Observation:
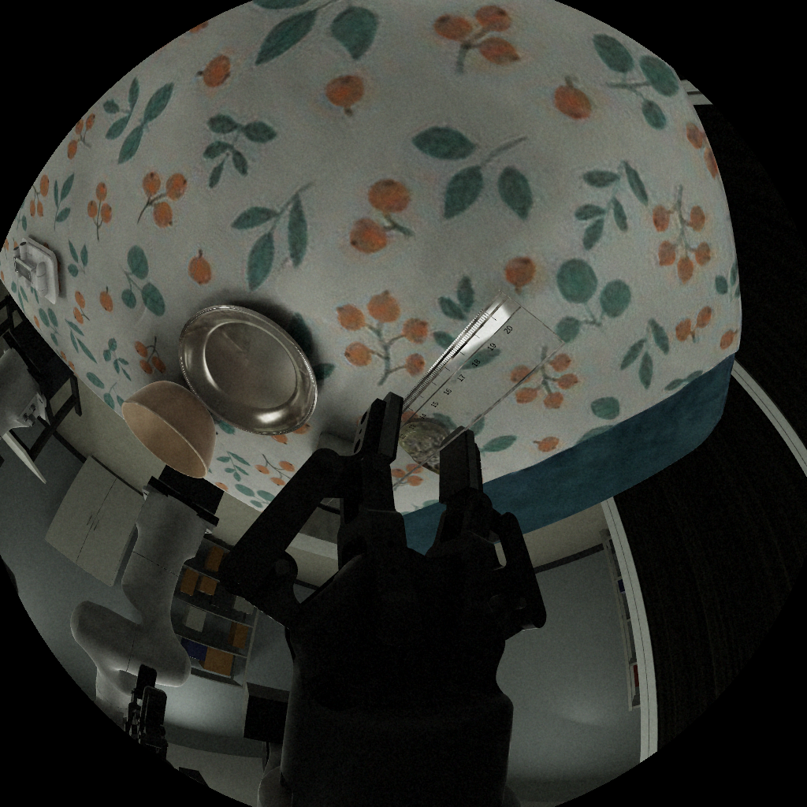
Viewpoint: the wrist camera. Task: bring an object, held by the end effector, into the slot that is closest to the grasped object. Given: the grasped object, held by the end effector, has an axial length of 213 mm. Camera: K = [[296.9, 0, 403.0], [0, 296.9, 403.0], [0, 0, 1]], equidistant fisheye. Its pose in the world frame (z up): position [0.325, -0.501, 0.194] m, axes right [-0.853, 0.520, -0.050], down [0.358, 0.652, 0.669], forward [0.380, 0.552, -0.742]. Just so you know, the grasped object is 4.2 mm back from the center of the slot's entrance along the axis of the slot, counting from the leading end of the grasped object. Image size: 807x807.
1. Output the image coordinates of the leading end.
(335,508)
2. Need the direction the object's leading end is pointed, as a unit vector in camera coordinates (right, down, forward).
[-0.50, 0.57, 0.65]
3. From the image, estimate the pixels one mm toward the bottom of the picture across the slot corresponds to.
1.0
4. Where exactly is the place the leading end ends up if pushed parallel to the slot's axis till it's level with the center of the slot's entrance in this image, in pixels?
(334,510)
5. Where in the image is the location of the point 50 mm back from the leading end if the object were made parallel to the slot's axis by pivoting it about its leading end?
(354,482)
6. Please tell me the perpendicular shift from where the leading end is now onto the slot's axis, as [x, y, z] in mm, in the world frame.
[-0.2, 0.3, 0.2]
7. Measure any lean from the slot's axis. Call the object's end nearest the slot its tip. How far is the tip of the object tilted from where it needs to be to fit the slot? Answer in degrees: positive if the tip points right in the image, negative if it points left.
-3°
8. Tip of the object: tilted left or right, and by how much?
Left by 3°
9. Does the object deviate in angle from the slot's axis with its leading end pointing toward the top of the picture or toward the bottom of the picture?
up
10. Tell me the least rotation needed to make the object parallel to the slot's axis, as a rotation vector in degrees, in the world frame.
[2, -3, 4]
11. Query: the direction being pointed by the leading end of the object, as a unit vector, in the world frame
[0.88, 0.47, -0.07]
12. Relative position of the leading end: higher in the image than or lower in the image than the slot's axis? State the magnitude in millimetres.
higher, 0.2 mm
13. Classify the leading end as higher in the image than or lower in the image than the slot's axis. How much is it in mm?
higher, 0.2 mm
